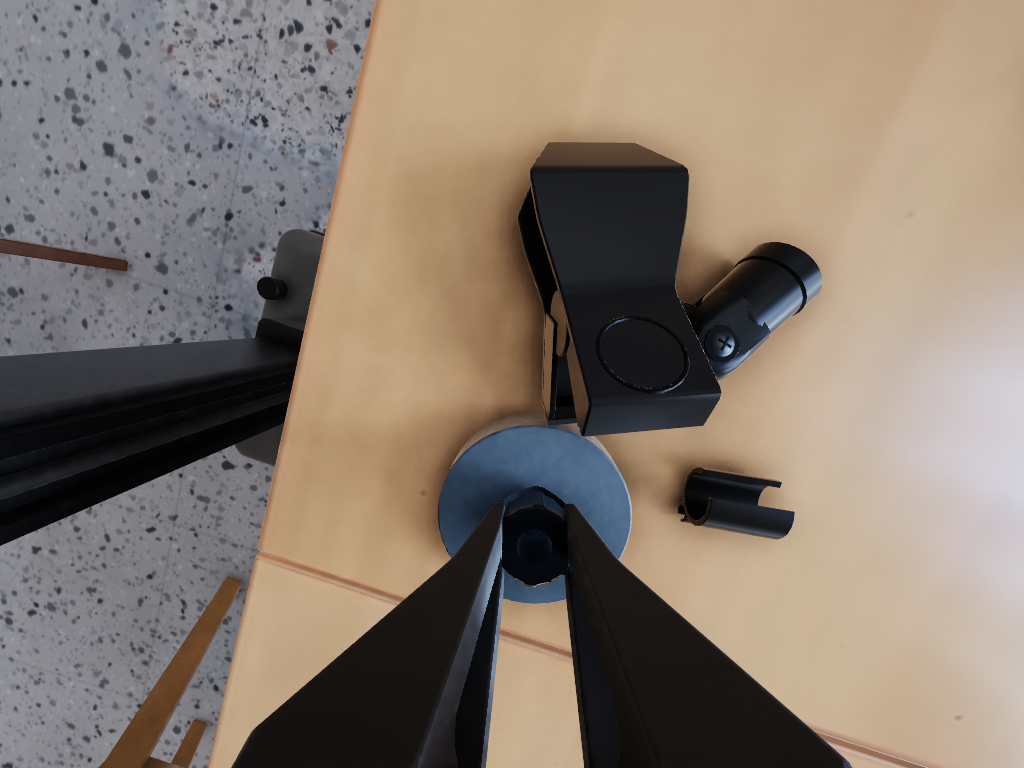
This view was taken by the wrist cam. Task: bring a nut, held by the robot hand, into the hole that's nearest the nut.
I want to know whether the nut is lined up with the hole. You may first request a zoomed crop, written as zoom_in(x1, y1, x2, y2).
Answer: zoom_in(450, 460, 590, 600)
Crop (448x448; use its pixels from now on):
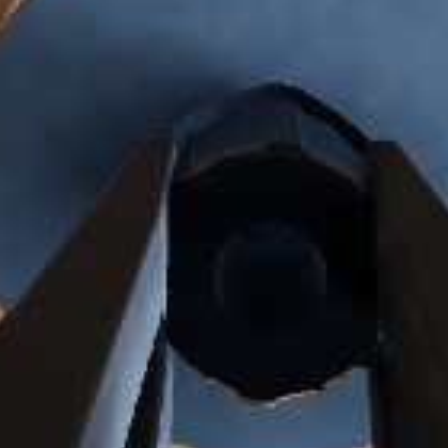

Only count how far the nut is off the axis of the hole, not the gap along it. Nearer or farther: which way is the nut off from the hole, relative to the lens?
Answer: Nearer

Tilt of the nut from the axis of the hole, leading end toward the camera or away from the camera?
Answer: Away

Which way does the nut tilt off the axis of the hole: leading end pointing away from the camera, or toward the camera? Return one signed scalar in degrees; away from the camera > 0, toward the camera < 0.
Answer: 11

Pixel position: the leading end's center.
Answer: (270, 208)

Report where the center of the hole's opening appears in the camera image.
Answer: (268, 189)

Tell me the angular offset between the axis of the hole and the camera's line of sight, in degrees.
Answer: 30°

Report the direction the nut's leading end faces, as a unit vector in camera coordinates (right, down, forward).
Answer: [0.06, 0.01, 1.00]

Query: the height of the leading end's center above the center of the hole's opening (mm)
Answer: 7 mm

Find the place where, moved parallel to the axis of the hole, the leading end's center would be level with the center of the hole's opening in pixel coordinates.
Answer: (269, 172)

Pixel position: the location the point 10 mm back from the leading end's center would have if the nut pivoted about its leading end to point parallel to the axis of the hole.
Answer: (271, 270)
